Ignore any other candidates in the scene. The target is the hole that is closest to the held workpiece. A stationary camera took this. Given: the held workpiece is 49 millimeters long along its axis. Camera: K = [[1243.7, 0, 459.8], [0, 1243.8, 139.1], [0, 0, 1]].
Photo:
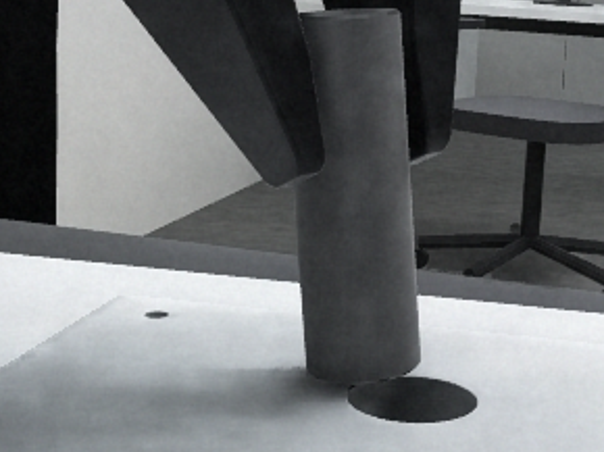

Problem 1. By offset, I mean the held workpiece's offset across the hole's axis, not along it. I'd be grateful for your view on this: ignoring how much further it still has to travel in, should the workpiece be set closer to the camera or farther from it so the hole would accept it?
closer
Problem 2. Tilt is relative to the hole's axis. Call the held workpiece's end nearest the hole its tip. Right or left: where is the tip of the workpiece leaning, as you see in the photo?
right
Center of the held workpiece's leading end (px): [364, 365]
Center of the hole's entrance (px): [412, 397]
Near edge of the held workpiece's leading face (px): [361, 385]
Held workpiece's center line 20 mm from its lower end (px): [354, 225]
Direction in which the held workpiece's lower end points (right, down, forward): [0.05, 0.99, 0.16]
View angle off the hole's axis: 69.7°
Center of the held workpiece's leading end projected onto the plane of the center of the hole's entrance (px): [363, 375]
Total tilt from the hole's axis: 6.6°
